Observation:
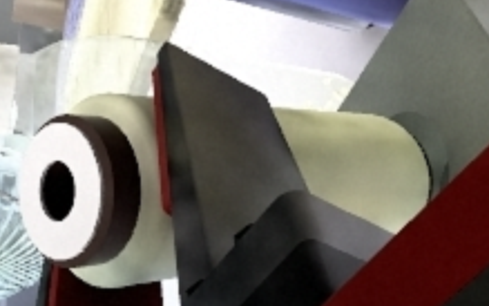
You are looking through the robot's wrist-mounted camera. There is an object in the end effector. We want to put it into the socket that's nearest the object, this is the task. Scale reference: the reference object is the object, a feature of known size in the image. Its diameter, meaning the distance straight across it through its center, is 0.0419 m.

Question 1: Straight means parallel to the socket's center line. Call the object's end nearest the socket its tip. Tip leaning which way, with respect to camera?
Away from the camera.
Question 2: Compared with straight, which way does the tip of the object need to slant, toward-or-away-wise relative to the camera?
Toward the camera
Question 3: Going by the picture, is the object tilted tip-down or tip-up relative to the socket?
tip-up
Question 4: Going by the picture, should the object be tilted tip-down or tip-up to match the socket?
tip-down
